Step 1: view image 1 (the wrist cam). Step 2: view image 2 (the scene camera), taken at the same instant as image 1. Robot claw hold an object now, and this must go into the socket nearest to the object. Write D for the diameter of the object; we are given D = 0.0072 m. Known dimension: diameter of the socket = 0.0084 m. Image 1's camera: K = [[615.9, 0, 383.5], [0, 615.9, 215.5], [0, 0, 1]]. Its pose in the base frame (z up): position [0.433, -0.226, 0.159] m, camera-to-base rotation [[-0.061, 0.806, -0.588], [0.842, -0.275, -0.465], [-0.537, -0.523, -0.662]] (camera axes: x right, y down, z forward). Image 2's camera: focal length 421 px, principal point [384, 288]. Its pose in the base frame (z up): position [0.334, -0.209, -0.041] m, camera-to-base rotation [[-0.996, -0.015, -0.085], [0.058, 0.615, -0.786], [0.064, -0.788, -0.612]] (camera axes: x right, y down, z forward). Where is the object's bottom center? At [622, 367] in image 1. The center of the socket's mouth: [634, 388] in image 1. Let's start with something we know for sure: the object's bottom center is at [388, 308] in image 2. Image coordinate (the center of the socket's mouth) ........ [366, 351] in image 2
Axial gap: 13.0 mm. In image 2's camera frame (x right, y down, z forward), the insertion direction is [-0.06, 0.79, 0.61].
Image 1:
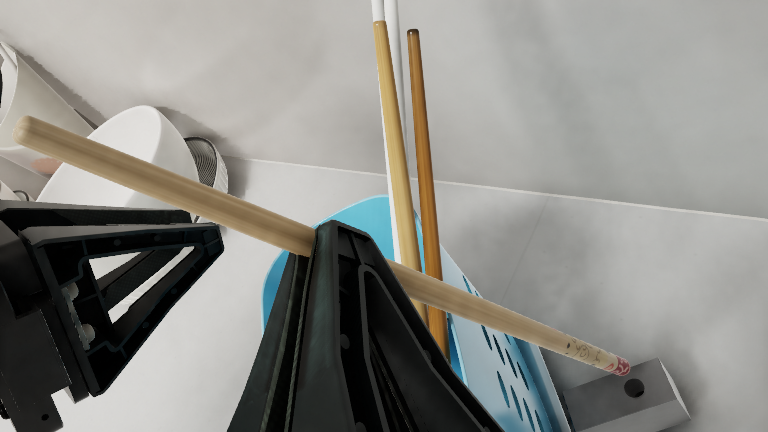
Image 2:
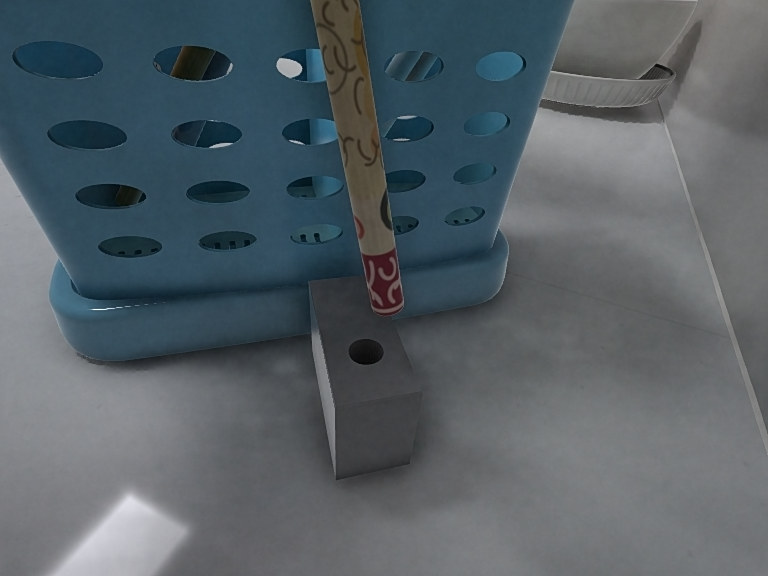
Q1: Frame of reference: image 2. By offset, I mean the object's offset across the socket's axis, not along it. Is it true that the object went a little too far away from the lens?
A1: Yes
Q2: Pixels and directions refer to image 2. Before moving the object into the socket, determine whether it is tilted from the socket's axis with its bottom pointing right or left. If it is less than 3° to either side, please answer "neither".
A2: Right
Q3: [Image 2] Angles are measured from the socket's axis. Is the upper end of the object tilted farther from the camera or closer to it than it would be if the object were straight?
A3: farther
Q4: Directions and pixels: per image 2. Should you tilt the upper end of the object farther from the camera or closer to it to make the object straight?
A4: closer
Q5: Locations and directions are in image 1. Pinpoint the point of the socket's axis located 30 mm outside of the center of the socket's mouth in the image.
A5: [614, 362]
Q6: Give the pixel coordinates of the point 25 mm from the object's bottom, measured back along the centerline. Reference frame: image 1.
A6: [600, 358]
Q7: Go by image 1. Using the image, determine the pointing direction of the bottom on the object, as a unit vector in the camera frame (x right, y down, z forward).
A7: [0.63, 0.31, 0.71]
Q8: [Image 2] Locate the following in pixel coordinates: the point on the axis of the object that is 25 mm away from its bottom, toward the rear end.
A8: [370, 202]
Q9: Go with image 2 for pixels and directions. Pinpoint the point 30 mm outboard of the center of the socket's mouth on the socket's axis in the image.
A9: [371, 245]
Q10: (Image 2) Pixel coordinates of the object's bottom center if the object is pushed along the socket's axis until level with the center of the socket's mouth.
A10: [384, 349]
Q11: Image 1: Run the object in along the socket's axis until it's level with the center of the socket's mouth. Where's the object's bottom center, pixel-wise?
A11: [630, 378]
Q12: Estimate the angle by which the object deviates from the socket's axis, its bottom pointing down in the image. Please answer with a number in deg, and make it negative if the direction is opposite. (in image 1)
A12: -11
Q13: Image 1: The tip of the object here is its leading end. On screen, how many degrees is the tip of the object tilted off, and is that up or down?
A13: 11°, up
